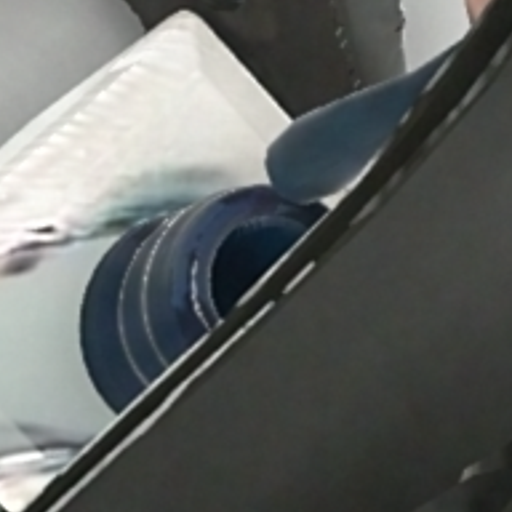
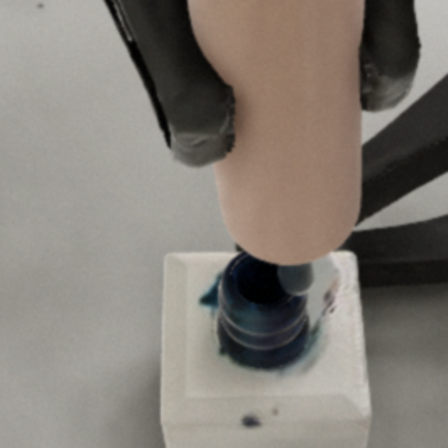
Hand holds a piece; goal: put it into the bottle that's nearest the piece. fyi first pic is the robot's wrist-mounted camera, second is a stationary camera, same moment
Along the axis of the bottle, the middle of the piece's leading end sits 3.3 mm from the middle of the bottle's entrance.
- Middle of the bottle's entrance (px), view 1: (278, 279)
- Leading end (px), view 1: (285, 173)
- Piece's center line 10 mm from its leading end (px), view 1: (396, 112)
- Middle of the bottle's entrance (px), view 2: (263, 278)
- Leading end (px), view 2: (297, 282)
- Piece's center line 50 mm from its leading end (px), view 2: (281, 81)
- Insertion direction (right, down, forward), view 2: [-0.18, 0.63, 0.76]
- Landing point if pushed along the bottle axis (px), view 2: (296, 296)
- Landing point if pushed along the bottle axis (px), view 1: (261, 187)

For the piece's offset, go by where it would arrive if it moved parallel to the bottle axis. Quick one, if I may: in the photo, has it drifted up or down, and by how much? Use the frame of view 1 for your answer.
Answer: Up, 5 mm

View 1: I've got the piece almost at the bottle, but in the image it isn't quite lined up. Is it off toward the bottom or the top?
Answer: top

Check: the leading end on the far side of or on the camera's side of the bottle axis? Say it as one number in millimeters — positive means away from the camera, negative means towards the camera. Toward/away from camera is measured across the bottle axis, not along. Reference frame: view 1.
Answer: 2

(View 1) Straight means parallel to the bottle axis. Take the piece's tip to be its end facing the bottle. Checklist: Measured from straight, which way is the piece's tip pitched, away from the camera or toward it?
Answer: The tip is pitched 13° toward the camera.

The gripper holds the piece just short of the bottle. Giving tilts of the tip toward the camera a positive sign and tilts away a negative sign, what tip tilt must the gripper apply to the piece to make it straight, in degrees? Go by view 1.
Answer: -13°
